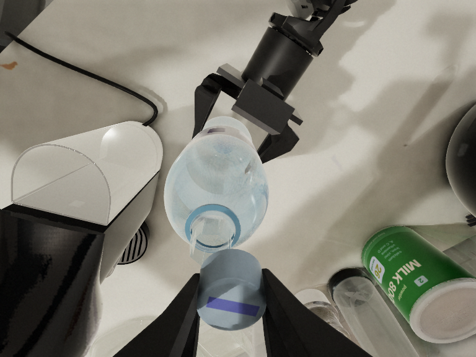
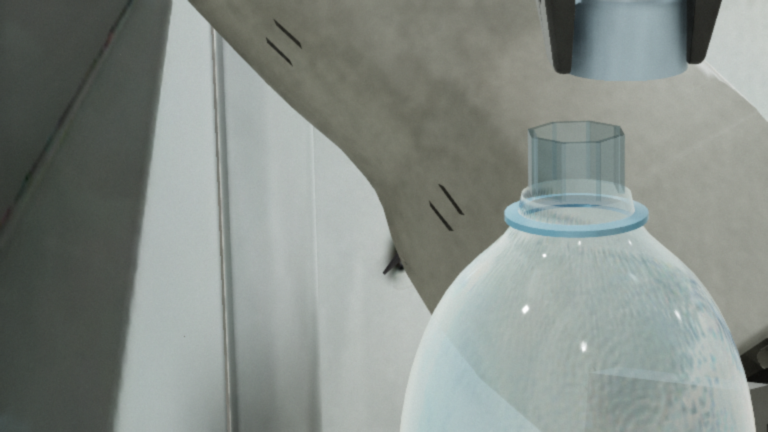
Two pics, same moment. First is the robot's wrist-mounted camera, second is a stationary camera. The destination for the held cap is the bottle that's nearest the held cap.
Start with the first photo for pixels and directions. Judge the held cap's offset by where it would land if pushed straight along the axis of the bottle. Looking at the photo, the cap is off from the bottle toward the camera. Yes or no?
No
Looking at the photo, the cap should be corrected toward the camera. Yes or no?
Yes
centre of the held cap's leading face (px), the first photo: (231,274)
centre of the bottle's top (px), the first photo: (210,250)
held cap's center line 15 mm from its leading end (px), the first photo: (231,302)
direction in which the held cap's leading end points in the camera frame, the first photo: [-0.04, -0.35, 0.93]
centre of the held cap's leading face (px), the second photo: (624,66)
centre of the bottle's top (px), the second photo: (575,131)
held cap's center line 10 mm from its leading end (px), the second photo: (624,23)
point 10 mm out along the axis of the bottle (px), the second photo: (575,88)
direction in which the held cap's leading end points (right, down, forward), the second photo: [0.01, 0.96, 0.28]
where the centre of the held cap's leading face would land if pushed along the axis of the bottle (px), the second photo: (623,132)
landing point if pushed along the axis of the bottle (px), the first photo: (231,253)
